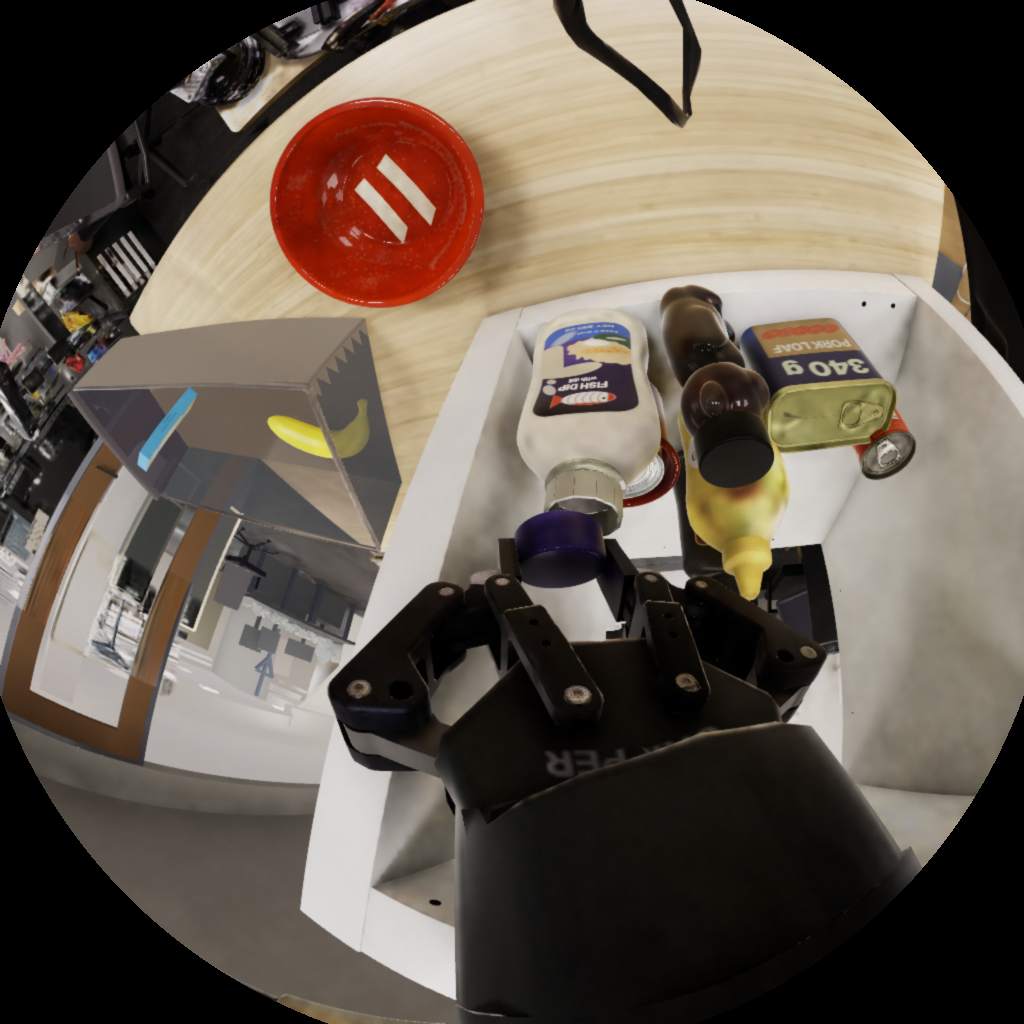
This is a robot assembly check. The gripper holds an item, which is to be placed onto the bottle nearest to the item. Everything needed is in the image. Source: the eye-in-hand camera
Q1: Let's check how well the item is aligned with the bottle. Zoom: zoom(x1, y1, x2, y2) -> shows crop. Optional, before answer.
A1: zoom(470, 410, 670, 610)
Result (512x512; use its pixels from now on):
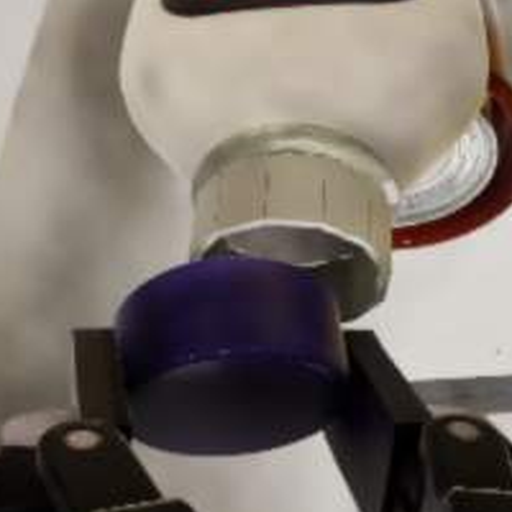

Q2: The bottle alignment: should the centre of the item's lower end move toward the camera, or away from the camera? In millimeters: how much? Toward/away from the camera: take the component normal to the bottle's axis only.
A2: Toward, 4.3 mm

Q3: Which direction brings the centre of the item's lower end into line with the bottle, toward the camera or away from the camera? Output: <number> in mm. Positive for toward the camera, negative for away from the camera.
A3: 4.3

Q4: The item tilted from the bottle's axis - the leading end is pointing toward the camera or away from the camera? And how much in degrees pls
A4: Away, 1°

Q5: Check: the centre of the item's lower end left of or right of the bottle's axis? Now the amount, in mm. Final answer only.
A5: Left, 10.7 mm

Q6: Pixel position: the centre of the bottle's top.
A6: (288, 279)

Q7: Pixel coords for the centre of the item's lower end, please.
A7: (223, 321)

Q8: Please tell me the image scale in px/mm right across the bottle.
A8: 5.7

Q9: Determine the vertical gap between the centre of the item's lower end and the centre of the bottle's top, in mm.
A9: 7.2 mm

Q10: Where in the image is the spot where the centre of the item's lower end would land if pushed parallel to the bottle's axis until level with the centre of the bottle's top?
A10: (227, 286)

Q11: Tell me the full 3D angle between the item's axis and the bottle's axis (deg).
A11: 11°
